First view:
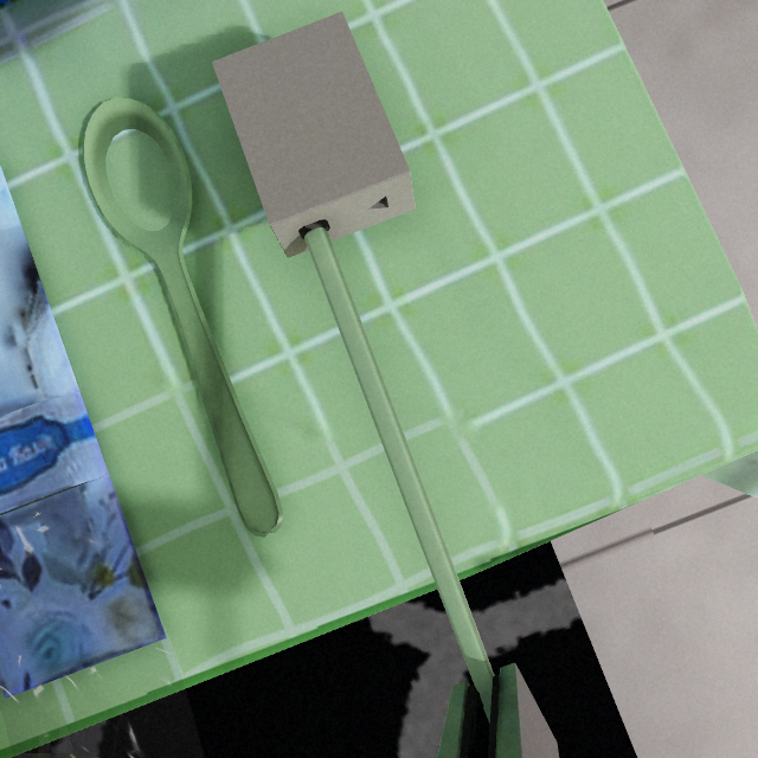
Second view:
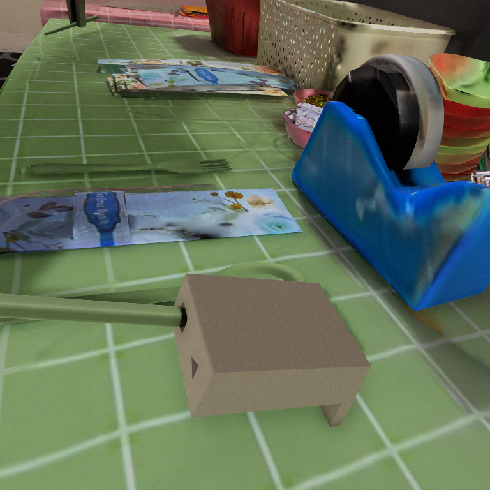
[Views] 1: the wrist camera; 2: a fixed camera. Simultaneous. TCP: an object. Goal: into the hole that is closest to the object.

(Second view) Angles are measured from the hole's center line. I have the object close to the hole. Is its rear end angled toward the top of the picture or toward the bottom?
Top
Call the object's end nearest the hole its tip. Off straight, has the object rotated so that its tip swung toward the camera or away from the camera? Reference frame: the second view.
Away from the camera
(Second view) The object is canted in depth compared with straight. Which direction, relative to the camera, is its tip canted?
Away from the camera
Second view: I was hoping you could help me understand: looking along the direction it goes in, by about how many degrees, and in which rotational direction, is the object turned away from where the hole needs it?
13° counterclockwise
